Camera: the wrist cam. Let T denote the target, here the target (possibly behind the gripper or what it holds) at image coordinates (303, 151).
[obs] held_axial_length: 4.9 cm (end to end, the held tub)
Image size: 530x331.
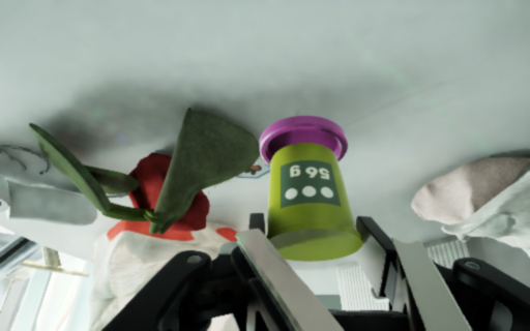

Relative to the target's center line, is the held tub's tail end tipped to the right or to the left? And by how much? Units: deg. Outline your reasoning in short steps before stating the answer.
Leading end at (303, 161)
30 mm back along its center line: (306, 210)
If it were straight, that would be at (305, 211)
The difference has a component of 1.1 px to the right
At about 1.96 px/mm, that's 1.1 / 1.96 = 0.6 mm
Its tail end leans asin(0.6 / 30) = 1° that way, so its leading end points to the left
Answer: 1° right
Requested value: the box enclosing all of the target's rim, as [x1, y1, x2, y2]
[266, 129, 340, 170]
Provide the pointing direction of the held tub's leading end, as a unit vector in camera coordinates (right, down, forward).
[0.01, -0.84, 0.54]
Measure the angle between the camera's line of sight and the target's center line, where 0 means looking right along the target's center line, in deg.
57
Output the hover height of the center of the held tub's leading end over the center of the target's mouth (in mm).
6.2
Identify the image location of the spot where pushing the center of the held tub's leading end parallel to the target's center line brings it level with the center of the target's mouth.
(303, 152)
